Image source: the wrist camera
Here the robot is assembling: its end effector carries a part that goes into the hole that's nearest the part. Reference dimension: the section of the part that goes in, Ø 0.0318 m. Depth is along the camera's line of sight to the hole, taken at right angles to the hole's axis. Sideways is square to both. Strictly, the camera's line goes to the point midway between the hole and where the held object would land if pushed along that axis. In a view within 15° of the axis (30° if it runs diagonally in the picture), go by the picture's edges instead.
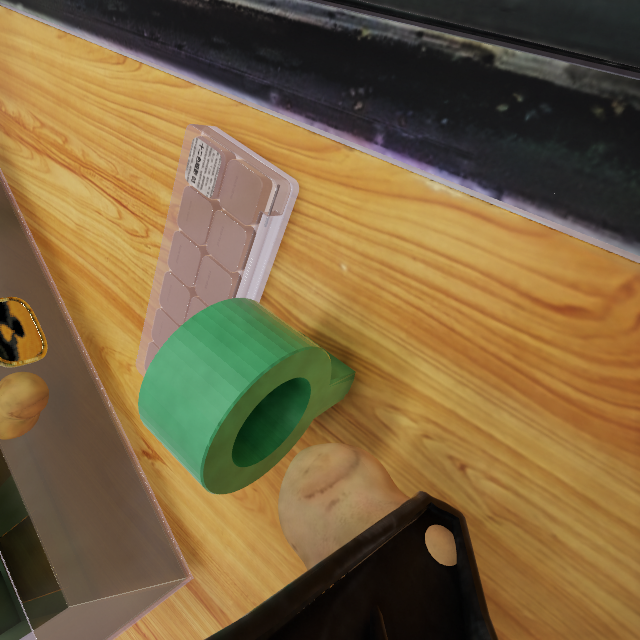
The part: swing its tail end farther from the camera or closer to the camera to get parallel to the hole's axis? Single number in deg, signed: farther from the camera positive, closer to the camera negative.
10

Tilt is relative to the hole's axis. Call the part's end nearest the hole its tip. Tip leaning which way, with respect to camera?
Away from the camera.

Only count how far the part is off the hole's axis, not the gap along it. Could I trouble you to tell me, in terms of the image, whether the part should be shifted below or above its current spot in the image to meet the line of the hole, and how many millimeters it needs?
Above, 1.5 mm

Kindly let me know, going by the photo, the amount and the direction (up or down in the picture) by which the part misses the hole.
Down, 1.5 mm

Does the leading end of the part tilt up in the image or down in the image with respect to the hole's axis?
Up
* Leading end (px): x=302, y=454
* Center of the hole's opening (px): x=273, y=422
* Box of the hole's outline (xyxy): [231, 377, 310, 467]
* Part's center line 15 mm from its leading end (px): x=330, y=494
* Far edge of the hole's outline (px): x=288, y=435
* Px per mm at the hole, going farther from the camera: 1.3

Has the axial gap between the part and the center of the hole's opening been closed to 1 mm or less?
No
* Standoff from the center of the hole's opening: 13.0 mm
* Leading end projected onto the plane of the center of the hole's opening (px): x=271, y=427
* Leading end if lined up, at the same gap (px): x=304, y=449
